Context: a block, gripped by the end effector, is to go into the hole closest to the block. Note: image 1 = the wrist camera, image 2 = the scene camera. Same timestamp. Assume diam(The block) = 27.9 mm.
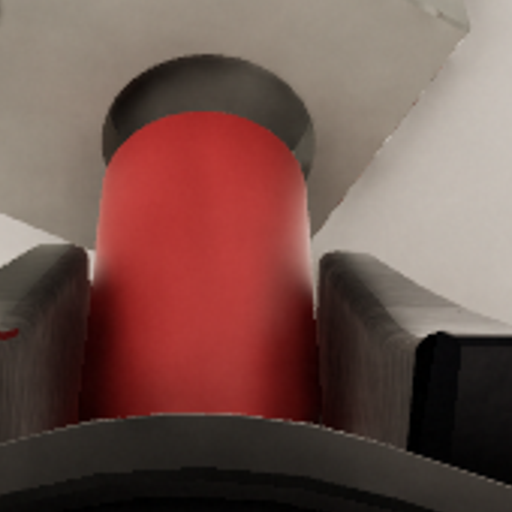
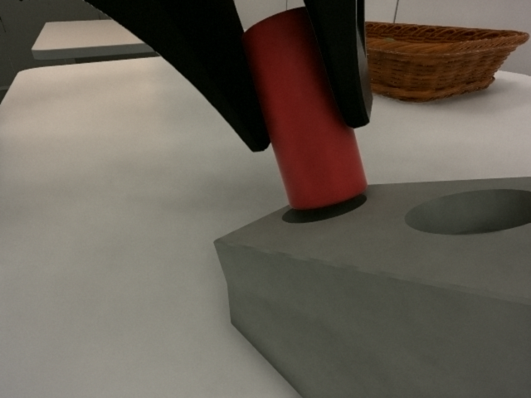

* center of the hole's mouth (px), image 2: [323, 207]
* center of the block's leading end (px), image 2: [327, 195]
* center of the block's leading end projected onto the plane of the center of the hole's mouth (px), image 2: [329, 201]

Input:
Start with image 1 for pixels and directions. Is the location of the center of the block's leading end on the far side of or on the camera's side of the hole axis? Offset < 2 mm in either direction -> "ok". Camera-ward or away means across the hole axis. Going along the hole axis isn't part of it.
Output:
far side
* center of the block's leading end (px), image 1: [204, 194]
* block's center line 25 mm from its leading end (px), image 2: [309, 126]

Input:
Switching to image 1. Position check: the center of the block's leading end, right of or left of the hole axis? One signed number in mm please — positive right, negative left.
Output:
0
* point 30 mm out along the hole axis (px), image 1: [202, 291]
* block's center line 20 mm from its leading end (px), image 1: [202, 288]
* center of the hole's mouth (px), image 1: [208, 146]
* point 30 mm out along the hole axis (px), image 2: [300, 119]
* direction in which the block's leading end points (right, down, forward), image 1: [-0.03, -0.66, 0.75]
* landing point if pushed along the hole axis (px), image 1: [204, 185]
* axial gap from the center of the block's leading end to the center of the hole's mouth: 2 mm

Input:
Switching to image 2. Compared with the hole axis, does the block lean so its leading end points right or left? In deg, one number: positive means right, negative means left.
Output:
1
